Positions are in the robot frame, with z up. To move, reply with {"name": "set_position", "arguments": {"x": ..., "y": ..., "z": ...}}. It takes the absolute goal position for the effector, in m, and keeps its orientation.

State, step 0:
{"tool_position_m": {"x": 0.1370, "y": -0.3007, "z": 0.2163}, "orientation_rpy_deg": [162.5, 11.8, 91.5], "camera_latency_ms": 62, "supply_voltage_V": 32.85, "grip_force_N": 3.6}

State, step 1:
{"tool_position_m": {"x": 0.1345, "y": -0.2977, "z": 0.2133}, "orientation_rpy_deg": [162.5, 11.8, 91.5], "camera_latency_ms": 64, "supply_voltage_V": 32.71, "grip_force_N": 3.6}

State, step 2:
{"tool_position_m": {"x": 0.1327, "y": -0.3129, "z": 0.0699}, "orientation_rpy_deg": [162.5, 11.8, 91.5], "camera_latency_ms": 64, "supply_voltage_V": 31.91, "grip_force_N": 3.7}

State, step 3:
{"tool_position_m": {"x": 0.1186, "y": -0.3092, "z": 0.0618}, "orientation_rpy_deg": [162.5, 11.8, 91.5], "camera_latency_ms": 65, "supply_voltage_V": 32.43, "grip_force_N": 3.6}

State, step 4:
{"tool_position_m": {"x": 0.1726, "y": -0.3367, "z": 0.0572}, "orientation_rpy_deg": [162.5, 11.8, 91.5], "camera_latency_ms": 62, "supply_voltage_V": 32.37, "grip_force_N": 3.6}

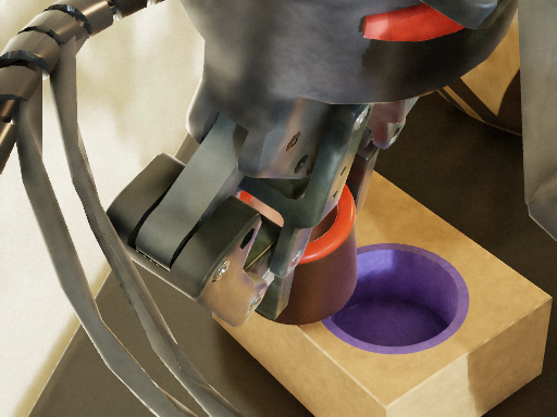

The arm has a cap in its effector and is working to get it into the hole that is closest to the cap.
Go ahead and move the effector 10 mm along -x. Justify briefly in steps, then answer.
Now at {"x": 0.1726, "y": -0.3367, "z": 0.0572}
Move by {"x": -0.0100, "y": 0.0000, "z": 0.0000}
x: 0.1726 - 0.0100 = 0.1626
y: -0.3367 + 0.0000 = -0.3367
z: 0.0572 + 0.0000 = 0.0572
So: {"name": "set_position", "arguments": {"x": 0.1626, "y": -0.3367, "z": 0.0572}}
